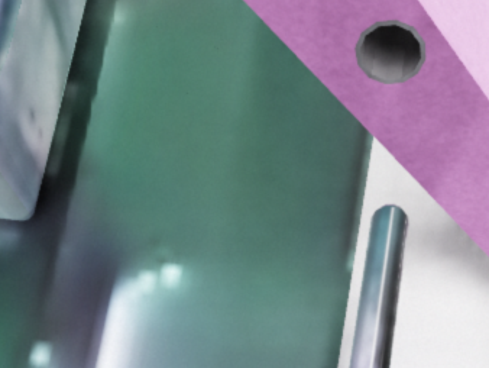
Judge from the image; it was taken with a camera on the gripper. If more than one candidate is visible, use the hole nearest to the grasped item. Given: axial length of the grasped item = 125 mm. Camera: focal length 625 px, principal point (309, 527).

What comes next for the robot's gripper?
Tilt the grasped item's tail end 4 degrees farther from the camera, pivoting on its leading end. Move the grasped item 3.3 mm left and 3.6 mm closer to the camera. Then push it straight in.
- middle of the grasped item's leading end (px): (391, 213)
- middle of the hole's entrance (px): (390, 53)
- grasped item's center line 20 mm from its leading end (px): (374, 333)
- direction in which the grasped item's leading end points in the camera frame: [0.15, -0.96, 0.22]

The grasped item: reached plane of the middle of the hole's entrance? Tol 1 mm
no
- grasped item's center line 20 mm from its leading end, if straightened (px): (374, 338)
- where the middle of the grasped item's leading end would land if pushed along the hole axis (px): (409, 76)
